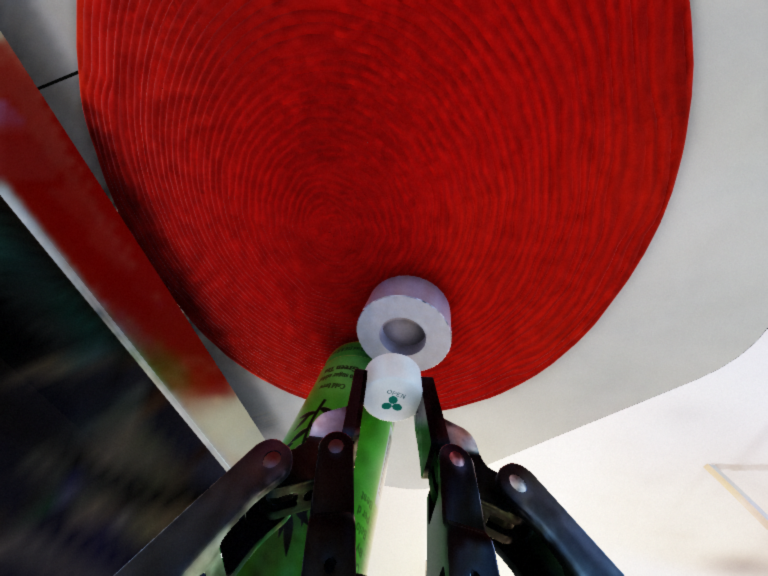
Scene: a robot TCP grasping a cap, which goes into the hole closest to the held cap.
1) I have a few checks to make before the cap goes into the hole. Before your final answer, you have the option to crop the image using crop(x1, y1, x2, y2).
crop(350, 280, 480, 410)
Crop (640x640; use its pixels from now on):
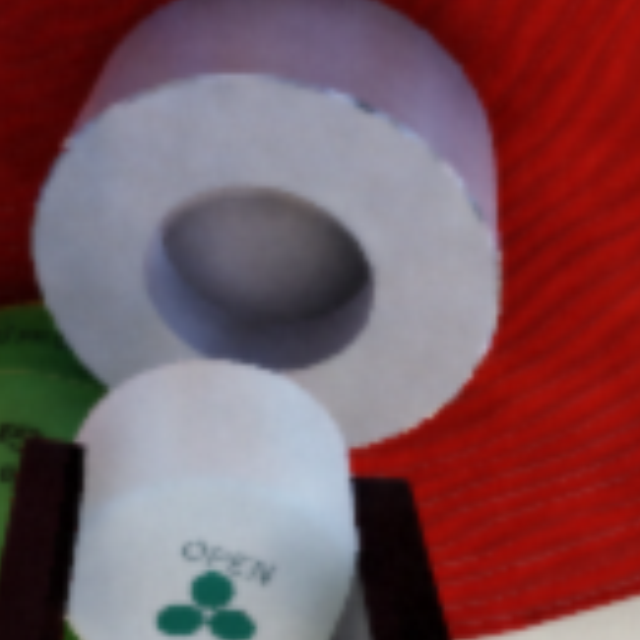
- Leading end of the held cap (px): x=209, y=465
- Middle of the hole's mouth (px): x=256, y=282
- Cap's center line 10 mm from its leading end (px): x=209, y=536
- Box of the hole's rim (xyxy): [143, 185, 374, 372]
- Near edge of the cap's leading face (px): x=231, y=355
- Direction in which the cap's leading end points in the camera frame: [0.03, -0.40, 0.91]
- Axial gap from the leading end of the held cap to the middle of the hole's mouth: 34 mm
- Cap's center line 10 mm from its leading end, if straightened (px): x=191, y=539
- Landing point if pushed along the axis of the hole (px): x=254, y=272
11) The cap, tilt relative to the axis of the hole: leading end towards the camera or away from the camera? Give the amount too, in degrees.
5° away
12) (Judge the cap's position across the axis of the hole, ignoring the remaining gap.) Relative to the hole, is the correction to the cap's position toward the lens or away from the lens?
Away from the lens
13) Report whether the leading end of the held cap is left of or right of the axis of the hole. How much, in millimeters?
1 mm left
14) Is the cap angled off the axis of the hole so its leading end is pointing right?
No
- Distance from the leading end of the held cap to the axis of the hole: 2 mm
